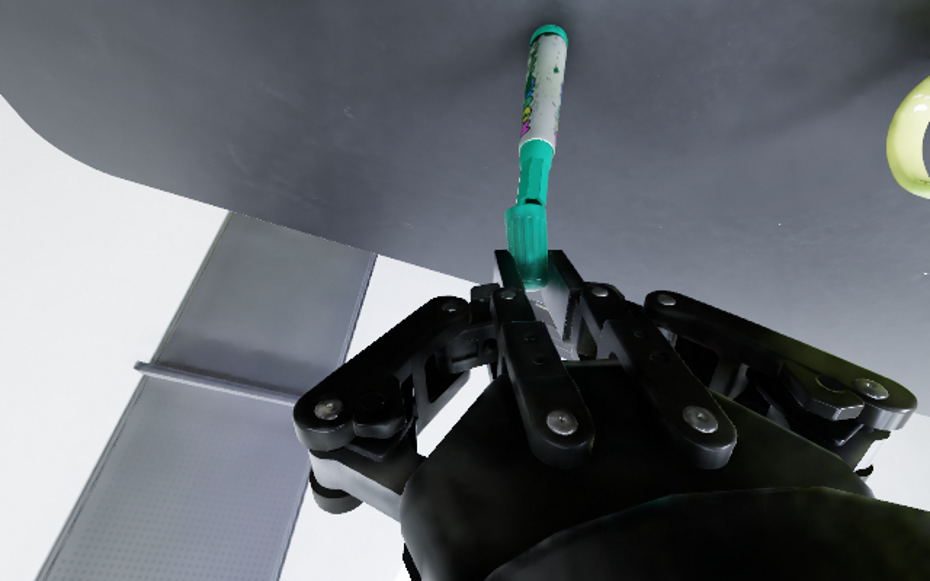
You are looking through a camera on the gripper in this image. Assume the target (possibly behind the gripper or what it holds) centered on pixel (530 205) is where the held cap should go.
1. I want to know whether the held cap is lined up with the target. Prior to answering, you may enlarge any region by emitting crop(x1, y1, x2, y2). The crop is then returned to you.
crop(440, 170, 590, 320)
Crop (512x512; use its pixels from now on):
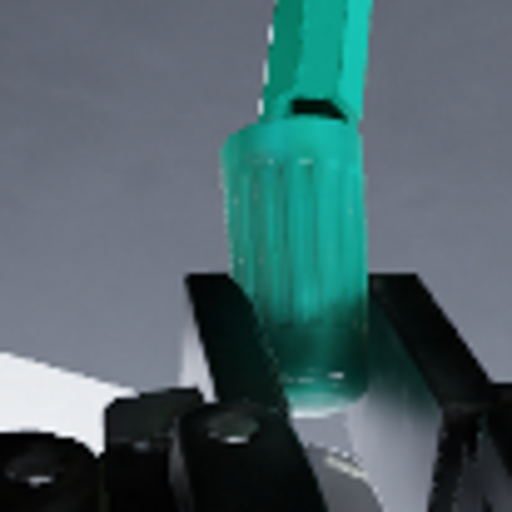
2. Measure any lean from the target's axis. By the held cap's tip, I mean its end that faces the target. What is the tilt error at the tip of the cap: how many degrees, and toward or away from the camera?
13° toward the camera
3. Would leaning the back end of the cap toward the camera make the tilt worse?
No
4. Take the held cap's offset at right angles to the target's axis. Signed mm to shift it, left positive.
-2.0 mm
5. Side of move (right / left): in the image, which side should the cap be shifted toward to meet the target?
Right
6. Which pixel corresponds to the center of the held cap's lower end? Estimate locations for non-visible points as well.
[289, 146]
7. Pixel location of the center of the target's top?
[308, 123]
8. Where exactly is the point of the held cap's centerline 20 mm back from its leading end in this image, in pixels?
[299, 300]
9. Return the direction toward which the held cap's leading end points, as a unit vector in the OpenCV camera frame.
[-0.02, -0.97, 0.25]
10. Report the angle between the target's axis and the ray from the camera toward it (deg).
51
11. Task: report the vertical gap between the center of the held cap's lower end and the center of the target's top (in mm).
5.2
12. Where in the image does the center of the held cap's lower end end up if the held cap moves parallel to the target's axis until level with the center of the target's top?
[293, 113]
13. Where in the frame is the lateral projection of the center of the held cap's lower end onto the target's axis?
[305, 156]
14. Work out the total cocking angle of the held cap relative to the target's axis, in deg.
16
